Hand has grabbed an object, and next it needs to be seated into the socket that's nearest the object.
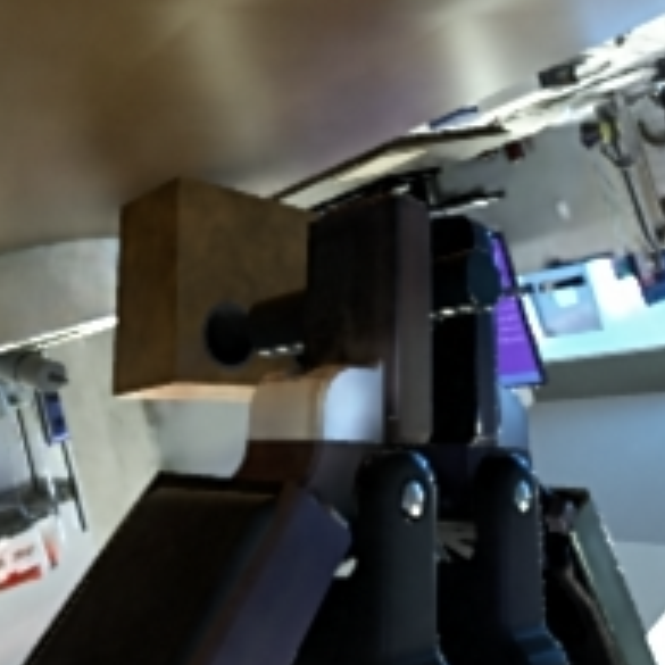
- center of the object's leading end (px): (269, 327)
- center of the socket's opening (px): (230, 335)
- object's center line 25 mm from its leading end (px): (354, 308)
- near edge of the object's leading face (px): (245, 333)
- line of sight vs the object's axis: 38 degrees
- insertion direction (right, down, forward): [-0.72, 0.28, 0.63]
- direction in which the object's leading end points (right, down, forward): [-0.69, 0.25, 0.68]
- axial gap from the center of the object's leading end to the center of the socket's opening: 22.0 mm
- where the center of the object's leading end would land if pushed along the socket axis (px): (204, 344)
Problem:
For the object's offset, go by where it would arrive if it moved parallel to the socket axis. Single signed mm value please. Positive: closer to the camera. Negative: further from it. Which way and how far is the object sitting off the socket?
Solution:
7.6
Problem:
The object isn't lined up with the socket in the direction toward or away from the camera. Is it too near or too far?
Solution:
Too near
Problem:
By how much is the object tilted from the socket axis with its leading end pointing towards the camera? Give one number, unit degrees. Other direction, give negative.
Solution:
-4
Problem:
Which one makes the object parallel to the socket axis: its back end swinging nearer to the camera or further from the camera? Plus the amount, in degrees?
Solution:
4 degrees further
